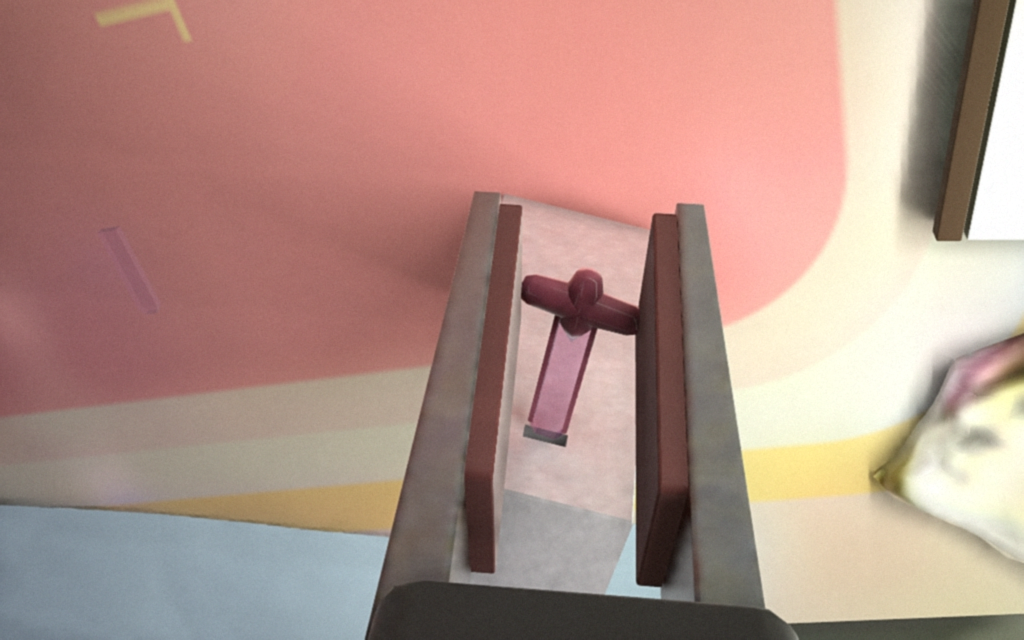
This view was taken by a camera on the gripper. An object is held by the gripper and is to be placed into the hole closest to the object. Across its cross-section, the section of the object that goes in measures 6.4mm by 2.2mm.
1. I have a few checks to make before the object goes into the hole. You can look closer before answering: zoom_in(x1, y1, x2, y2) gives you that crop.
zoom_in(420, 240, 640, 460)
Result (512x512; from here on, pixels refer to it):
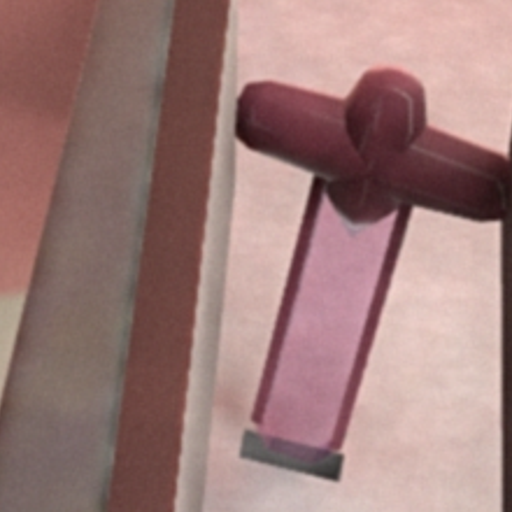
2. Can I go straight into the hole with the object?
Not yet. Turn the object 7.5° counterclockwise, as seen from its back end. Then slide it straight in.
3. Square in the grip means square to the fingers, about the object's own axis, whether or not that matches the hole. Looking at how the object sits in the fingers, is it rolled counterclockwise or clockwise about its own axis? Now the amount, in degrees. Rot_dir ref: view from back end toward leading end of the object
Clockwise, 11.6°
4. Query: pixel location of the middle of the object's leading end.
[293, 447]
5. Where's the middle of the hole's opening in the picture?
[291, 455]
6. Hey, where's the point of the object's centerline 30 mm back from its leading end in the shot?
[391, 91]
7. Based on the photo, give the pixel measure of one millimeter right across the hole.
14.6
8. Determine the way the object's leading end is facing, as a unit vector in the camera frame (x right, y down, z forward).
[-0.18, 0.79, 0.59]
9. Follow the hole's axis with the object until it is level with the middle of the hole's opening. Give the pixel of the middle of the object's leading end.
[290, 456]
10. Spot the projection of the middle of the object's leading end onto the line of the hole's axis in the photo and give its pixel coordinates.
[294, 446]
